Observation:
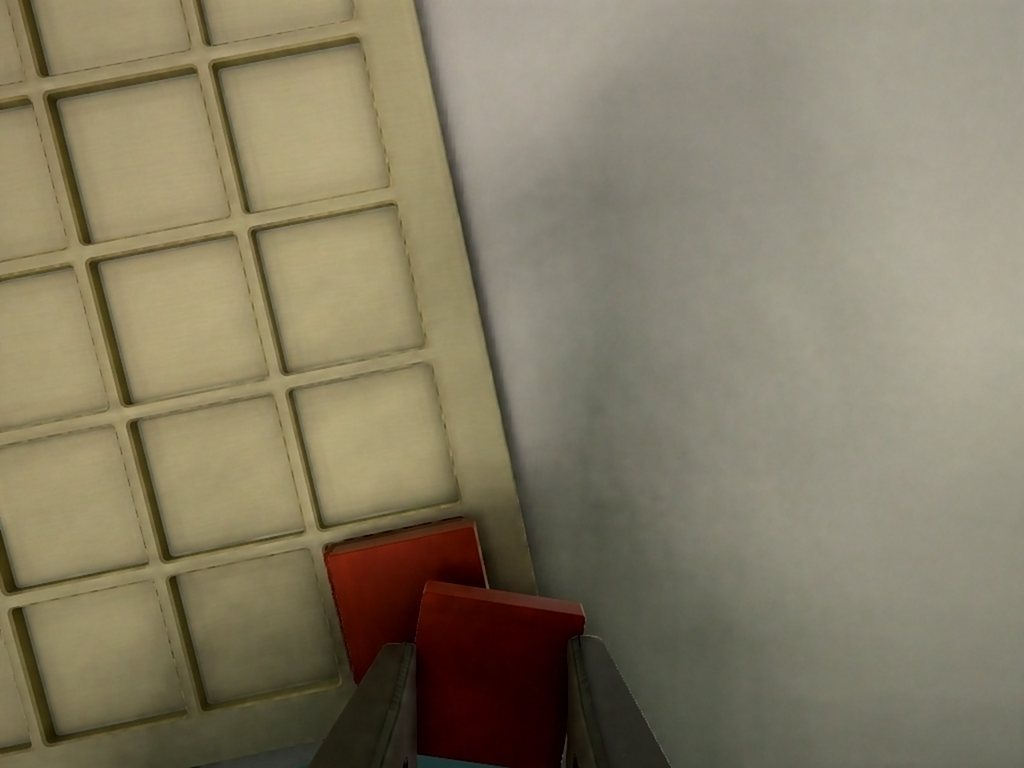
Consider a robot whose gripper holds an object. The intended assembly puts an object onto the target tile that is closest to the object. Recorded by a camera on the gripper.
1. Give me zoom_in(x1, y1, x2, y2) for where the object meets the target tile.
zoom_in(170, 228, 710, 768)
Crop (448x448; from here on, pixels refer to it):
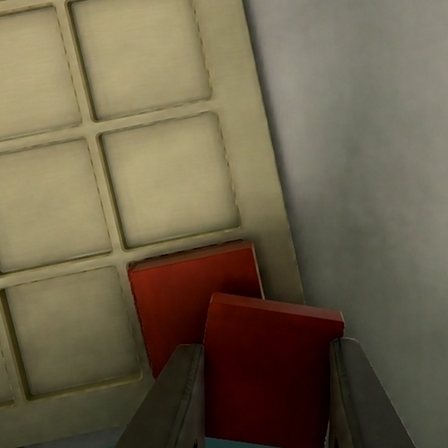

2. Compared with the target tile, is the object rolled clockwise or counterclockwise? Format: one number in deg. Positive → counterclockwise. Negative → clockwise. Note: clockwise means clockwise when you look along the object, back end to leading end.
-21

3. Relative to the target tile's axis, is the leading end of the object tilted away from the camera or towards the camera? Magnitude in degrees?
1° away

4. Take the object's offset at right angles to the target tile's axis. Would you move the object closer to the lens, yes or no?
Yes

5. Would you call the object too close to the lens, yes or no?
No

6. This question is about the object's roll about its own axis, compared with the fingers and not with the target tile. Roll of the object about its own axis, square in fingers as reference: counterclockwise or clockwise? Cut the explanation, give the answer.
clockwise

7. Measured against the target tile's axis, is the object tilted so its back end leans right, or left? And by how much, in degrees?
1° left

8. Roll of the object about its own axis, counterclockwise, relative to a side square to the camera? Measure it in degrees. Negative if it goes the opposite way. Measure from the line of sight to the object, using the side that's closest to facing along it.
-8

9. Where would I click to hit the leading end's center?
[267, 364]

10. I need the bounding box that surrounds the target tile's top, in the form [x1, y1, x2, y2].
[129, 246, 277, 390]

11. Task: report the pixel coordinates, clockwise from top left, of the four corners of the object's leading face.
[212, 291], [341, 310], [320, 436], [192, 417]

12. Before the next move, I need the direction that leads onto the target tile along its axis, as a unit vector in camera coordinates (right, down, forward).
[-0.03, -0.06, 1.00]

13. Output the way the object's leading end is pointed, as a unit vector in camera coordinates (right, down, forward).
[-0.02, -0.04, 1.00]

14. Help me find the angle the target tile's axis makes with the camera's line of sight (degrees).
25

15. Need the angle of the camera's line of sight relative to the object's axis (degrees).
27

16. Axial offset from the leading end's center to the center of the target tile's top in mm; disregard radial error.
6 mm

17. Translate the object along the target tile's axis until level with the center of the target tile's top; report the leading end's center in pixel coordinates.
[267, 347]
